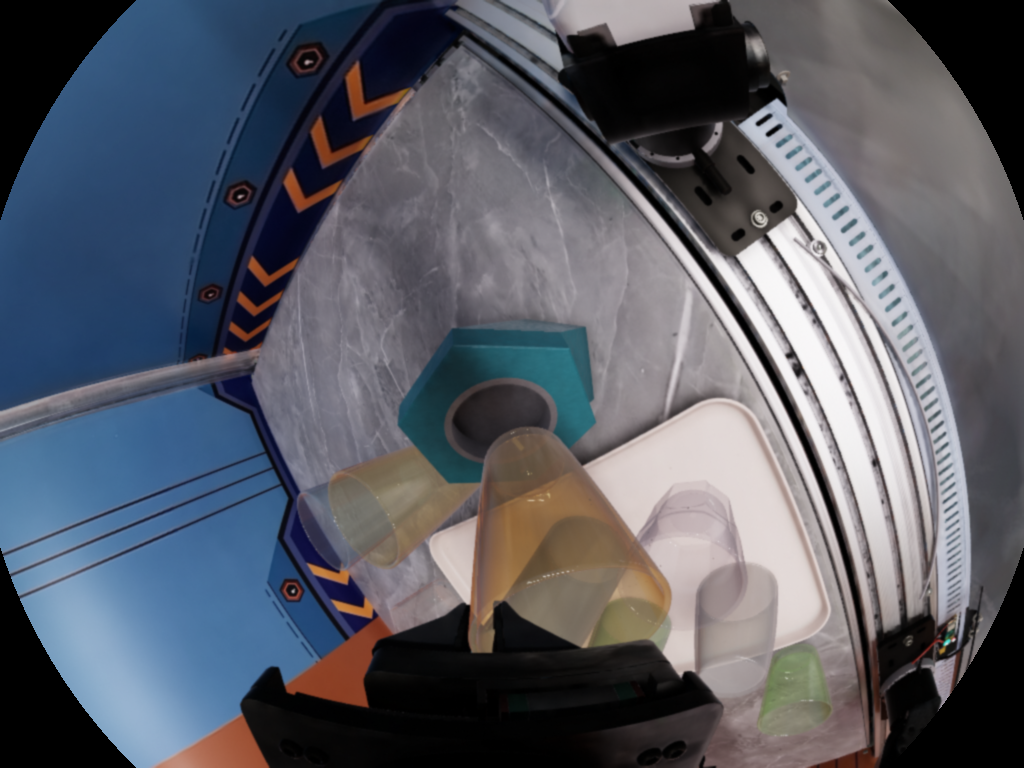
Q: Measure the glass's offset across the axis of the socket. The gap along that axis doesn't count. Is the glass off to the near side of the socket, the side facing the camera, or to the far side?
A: far

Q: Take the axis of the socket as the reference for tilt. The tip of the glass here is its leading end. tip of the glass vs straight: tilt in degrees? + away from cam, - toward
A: +18°

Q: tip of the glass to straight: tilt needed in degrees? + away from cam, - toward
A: -18°

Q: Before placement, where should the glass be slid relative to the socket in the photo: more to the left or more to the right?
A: It should be slid more to the left.
